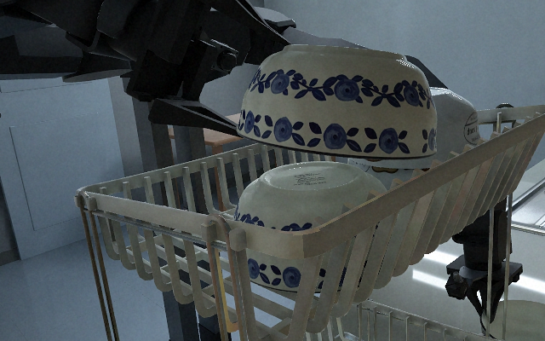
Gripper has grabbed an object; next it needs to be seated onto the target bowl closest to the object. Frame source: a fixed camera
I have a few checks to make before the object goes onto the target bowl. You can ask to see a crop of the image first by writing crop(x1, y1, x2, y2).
crop(200, 0, 490, 290)
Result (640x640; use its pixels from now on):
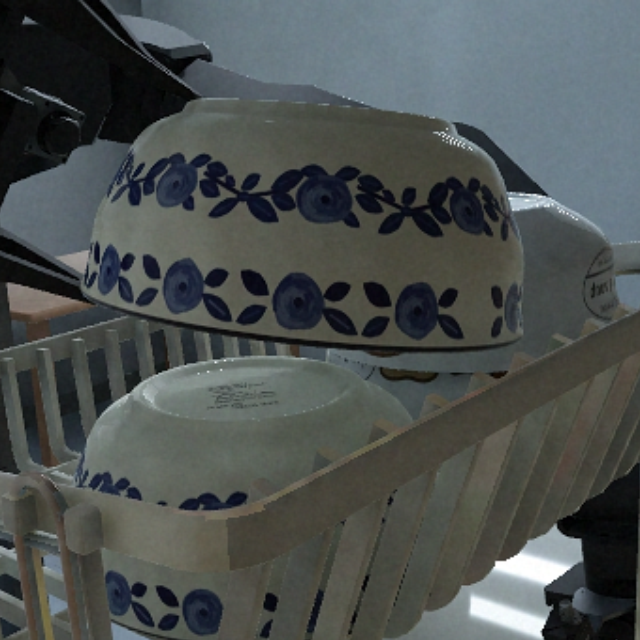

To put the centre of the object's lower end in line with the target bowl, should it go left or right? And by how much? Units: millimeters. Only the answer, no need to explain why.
left, 20 mm

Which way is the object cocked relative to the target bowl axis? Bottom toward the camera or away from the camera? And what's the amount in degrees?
toward, 4 deg

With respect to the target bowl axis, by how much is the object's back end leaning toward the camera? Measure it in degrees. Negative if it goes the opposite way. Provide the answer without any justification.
-4

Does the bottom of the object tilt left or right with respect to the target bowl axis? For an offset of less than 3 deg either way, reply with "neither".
left

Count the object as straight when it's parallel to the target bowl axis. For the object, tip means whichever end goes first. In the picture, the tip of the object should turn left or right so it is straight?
right

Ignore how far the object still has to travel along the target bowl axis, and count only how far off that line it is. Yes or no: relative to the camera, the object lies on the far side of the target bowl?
No

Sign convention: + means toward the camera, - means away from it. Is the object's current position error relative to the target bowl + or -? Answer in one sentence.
The error is +.
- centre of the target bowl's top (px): [245, 385]
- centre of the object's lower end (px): [295, 309]
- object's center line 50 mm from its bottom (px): [312, 167]
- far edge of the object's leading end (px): [287, 284]
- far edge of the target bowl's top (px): [246, 355]
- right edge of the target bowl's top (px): [364, 379]
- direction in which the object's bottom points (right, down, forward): [-0.09, 0.97, 0.21]
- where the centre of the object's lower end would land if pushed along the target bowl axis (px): [299, 397]
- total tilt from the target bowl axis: 10 deg
